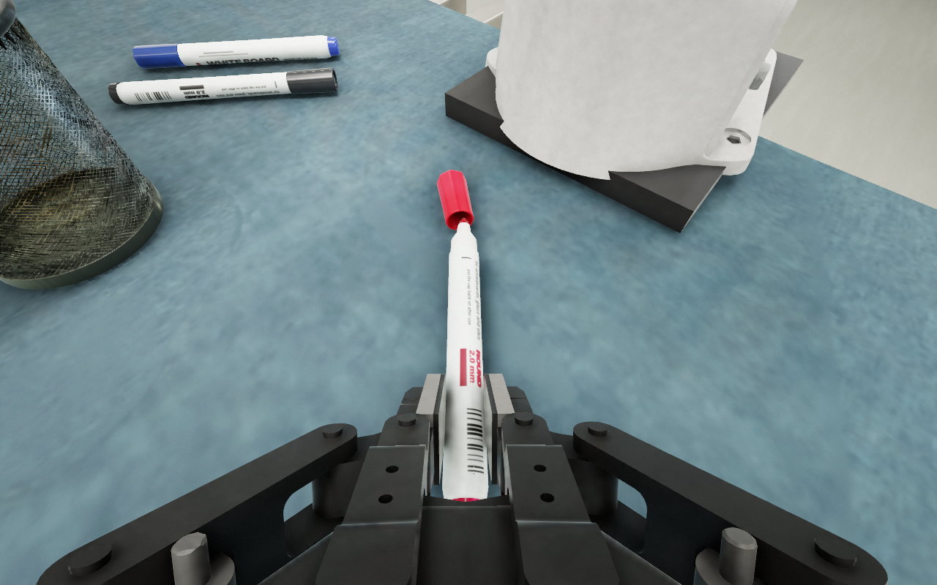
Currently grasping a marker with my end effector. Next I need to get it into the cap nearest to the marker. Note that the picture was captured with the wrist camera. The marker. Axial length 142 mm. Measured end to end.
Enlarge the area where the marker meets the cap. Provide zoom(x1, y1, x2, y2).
zoom(430, 190, 530, 290)
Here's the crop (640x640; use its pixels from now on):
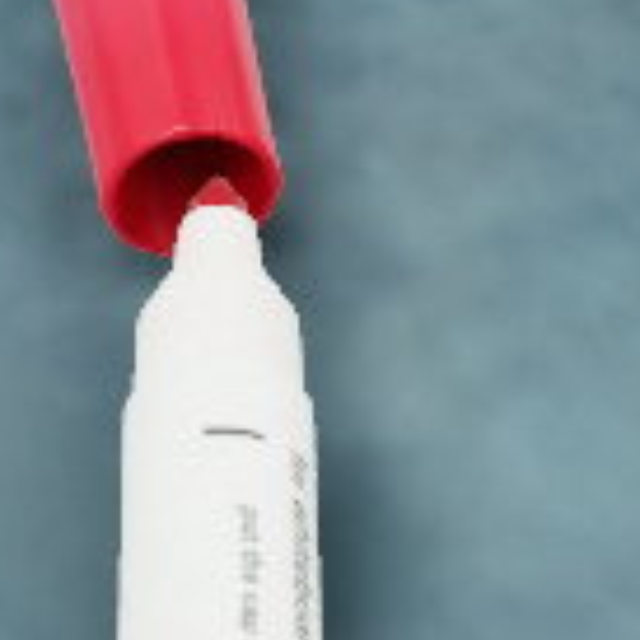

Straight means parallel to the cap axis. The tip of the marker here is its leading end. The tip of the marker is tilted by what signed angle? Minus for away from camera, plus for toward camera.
-4°

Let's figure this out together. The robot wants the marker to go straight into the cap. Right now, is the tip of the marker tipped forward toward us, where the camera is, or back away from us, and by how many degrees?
Back away from us, 4 degrees.

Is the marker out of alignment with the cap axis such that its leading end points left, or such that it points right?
right

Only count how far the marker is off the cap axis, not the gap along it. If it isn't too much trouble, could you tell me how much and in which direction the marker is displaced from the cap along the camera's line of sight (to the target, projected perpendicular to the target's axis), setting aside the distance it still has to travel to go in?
2.1 mm toward the camera

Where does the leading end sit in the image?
[217, 183]

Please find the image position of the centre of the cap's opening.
[192, 194]

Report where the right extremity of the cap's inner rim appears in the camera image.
[270, 177]

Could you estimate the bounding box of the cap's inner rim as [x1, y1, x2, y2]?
[113, 136, 270, 250]

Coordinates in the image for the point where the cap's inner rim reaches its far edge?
[204, 248]

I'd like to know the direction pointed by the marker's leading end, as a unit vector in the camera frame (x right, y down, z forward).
[-0.01, -0.80, 0.61]

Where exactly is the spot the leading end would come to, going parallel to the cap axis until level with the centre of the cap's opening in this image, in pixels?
[214, 171]

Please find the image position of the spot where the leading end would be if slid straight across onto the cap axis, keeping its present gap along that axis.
[194, 206]

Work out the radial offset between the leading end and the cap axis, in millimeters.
3.1 mm
